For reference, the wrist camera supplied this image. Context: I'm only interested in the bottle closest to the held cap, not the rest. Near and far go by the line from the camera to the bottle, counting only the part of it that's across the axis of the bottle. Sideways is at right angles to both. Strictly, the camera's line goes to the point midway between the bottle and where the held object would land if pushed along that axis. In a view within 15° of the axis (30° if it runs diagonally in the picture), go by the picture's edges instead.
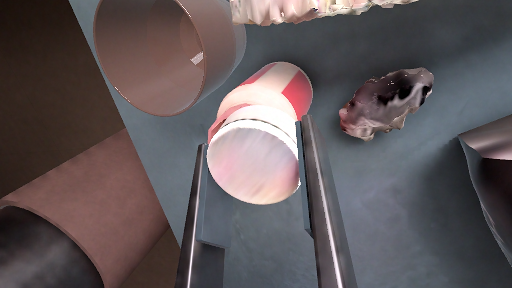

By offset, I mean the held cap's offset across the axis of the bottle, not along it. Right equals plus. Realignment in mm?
-8.5 mm
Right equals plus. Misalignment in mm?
8.5 mm
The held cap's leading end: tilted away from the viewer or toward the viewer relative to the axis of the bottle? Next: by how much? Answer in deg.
0°
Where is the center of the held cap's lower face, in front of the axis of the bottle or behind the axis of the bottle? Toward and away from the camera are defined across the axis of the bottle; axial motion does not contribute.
In front
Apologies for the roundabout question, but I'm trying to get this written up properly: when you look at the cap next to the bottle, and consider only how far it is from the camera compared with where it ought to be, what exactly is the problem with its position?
It's too close to the camera
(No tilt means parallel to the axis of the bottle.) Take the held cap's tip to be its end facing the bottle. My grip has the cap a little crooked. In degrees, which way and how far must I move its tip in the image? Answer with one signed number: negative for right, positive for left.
-6°
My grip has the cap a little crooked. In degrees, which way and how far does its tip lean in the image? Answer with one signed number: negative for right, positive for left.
6°
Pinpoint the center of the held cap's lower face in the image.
(262, 144)
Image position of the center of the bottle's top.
(239, 147)
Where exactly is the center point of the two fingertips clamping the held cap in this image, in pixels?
(260, 143)
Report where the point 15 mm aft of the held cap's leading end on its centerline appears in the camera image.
(255, 163)
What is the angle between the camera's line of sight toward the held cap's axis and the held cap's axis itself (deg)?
34°
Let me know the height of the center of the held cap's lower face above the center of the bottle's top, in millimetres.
3.0 mm
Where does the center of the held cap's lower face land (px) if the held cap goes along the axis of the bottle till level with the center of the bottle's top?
(264, 141)
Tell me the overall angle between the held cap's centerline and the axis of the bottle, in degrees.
6°
